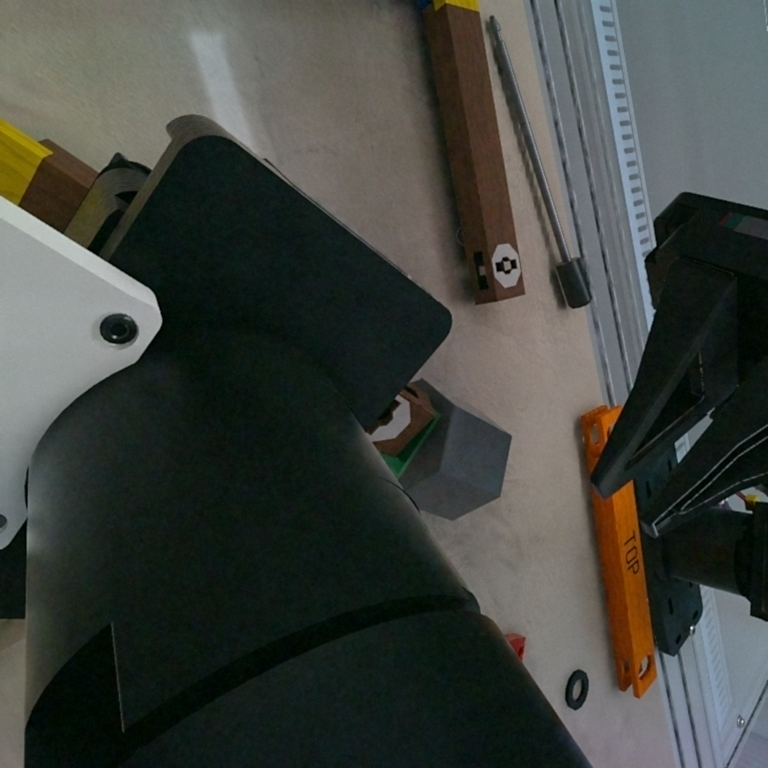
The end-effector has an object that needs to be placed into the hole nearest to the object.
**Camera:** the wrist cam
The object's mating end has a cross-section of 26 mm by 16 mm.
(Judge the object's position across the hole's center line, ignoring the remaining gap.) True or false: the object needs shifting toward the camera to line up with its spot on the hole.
False
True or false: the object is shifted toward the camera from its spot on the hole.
True
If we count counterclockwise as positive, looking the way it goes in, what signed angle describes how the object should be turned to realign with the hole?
13.9°
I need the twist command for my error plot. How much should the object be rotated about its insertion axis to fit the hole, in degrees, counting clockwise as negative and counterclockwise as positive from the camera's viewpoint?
13.9°
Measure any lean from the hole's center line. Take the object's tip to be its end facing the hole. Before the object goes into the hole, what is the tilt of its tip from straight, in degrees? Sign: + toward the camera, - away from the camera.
+8.4°
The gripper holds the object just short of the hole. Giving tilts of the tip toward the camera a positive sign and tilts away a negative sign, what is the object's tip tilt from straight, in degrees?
+8.4°
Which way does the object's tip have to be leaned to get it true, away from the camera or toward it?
Away
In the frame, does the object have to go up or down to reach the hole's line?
It has to go down in the frame.
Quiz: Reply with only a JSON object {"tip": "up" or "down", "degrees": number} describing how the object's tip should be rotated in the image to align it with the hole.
{"tip": "up", "degrees": 5.8}
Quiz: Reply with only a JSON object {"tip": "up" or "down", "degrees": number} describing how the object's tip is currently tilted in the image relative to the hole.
{"tip": "down", "degrees": 5.8}
